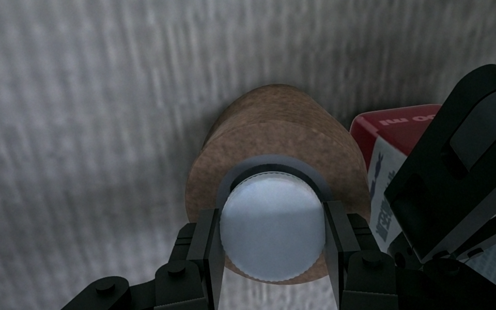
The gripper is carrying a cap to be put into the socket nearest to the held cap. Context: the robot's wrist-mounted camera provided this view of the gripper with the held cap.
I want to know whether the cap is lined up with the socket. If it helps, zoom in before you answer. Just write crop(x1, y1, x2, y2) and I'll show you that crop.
crop(180, 120, 370, 310)
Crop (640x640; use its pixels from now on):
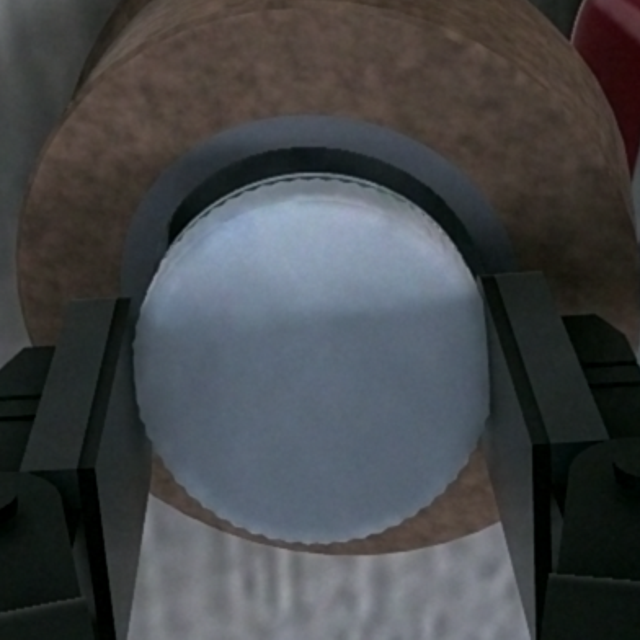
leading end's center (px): x=313, y=340
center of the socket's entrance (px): x=318, y=301
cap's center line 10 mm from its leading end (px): x=313, y=365
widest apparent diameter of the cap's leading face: 340 px
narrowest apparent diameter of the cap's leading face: 331 px
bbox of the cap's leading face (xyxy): [143, 172, 481, 504]
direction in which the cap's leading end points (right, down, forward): [0.05, -0.12, 0.99]
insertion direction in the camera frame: [0.17, -0.39, 0.90]
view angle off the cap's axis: 15°
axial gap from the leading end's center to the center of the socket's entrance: 9.0 mm
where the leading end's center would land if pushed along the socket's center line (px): x=323, y=301
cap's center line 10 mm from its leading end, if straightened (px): x=301, y=389
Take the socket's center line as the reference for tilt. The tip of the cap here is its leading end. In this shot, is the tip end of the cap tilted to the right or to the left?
It's tilted to the left.
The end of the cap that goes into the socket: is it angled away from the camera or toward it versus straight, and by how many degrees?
Away from the camera, 18°
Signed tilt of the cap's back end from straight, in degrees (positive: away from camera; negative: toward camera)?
-18°
